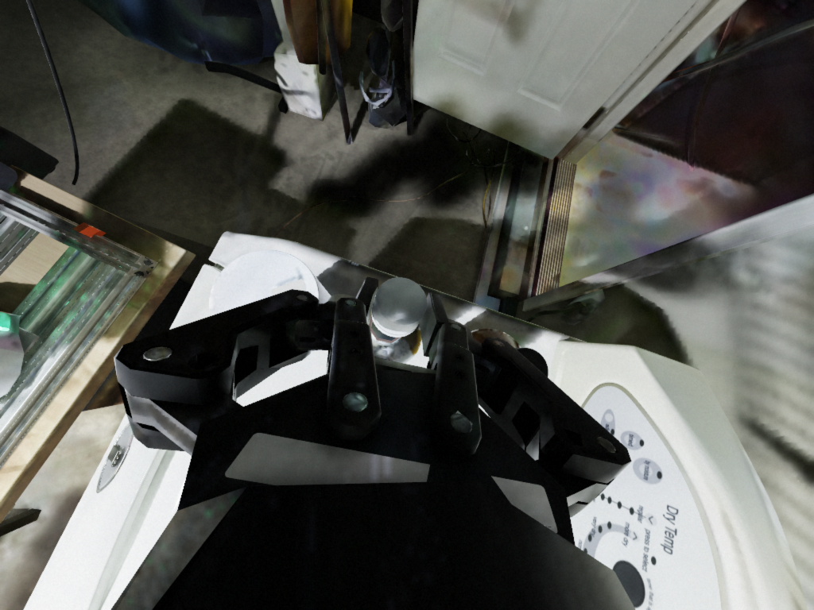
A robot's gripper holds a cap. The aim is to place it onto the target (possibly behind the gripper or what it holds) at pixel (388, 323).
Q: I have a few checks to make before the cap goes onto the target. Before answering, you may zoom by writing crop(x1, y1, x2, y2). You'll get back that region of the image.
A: crop(360, 270, 460, 370)
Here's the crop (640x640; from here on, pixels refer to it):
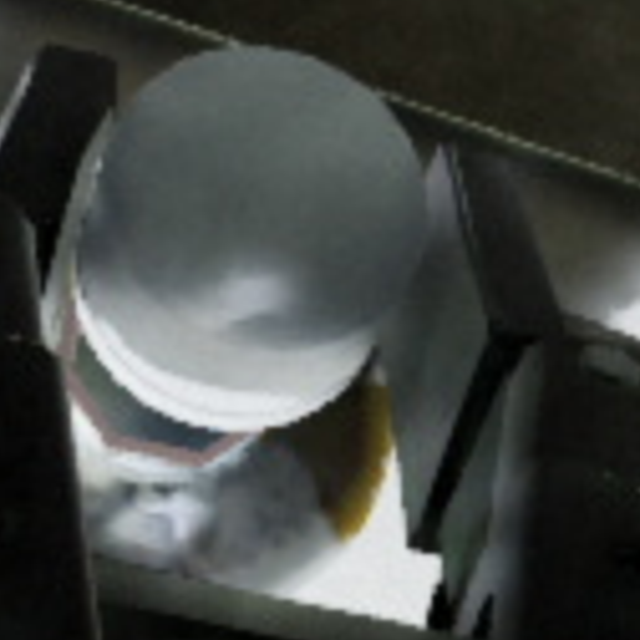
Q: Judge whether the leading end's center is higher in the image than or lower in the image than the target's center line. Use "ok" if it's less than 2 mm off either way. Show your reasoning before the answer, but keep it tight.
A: Leading end at (229, 279), target at (179, 339)
Gap along the axis ≈ 6.5 mm
Pushed straight on, it lands at (224, 289)
Its miss has a component of 50.7 px up in the image
Scale that way ≈ 9.81 px/mm
Offset = 50.7 / 9.81 = 5.2 mm
Final answer: higher
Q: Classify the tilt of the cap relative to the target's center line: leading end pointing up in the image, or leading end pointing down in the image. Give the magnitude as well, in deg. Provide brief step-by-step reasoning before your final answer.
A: Leading end at (229, 279)
20 mm back along its center line: (273, 190)
If it were straight, that would be at (246, 244)
The difference has a component of 56.1 px up in the image
At about 11.34 px/mm, that's 56.1 / 11.34 = 4.9 mm
Its upper end leans asin(4.9 / 20) = 14° that way, so its leading end points down in the image
Final answer: down, 14°
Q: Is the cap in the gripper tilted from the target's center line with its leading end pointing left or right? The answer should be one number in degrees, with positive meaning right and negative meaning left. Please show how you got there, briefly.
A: Leading end at (229, 279)
20 mm back along its center line: (273, 190)
If it were straight, that would be at (246, 244)
The difference has a component of 27.5 px right
At about 11.52 px/mm, that's 27.5 / 11.52 = 2.4 mm
Its upper end leans asin(2.4 / 20) = 7° that way, so its leading end points left
Final answer: -7
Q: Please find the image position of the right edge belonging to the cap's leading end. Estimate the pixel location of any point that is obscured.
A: (381, 289)
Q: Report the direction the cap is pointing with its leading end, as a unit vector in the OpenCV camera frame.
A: [-0.23, 0.42, 0.88]
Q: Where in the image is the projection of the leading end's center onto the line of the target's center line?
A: (182, 331)
